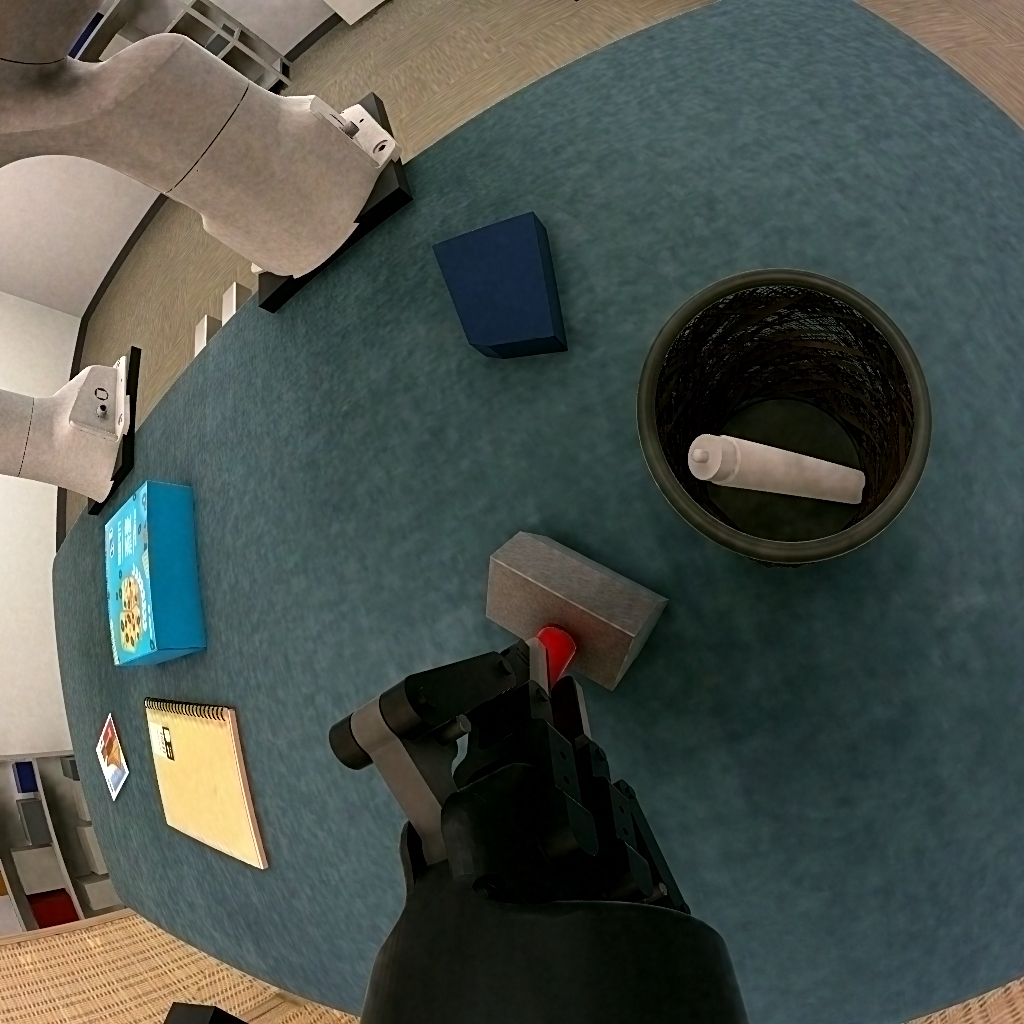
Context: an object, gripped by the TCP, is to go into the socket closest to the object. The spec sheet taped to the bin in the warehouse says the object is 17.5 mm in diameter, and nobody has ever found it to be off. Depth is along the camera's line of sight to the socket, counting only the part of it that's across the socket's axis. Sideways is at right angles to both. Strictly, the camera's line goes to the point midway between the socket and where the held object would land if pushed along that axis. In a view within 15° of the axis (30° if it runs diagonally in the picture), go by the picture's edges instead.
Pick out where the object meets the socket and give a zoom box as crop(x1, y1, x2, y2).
crop(500, 590, 600, 690)
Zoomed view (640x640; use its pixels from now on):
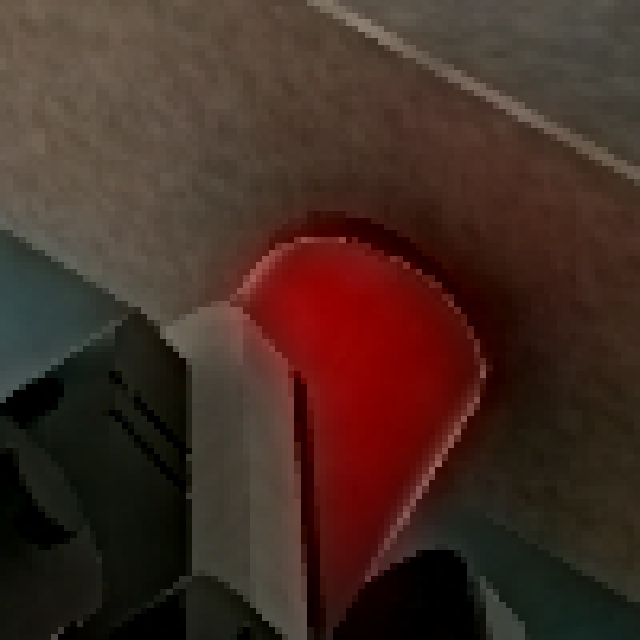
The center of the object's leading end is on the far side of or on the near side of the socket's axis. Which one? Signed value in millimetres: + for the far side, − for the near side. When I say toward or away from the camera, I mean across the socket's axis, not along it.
-1.8
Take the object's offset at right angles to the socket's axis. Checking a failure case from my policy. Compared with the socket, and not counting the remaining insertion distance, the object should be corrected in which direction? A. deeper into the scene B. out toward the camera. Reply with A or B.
A
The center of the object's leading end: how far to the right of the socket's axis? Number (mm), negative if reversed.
+0.3
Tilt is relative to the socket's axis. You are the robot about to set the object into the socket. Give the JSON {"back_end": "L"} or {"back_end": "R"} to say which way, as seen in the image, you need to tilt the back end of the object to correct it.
{"back_end": "L"}
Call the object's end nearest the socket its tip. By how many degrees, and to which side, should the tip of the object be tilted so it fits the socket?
6° to the right
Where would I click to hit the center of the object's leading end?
(372, 325)
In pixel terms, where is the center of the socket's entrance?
(375, 317)
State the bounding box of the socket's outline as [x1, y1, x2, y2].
[264, 212, 489, 418]
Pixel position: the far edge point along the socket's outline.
(324, 375)
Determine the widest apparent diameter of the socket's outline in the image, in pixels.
264 px
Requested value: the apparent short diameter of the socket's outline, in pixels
157 px
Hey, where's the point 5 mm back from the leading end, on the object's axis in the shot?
(339, 375)
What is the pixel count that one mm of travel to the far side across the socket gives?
8.6
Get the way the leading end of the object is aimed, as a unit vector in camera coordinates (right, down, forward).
[0.49, -0.50, 0.71]
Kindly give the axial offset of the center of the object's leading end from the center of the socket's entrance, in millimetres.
2.0 mm
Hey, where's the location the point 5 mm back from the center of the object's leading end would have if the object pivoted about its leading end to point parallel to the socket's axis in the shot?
(333, 371)
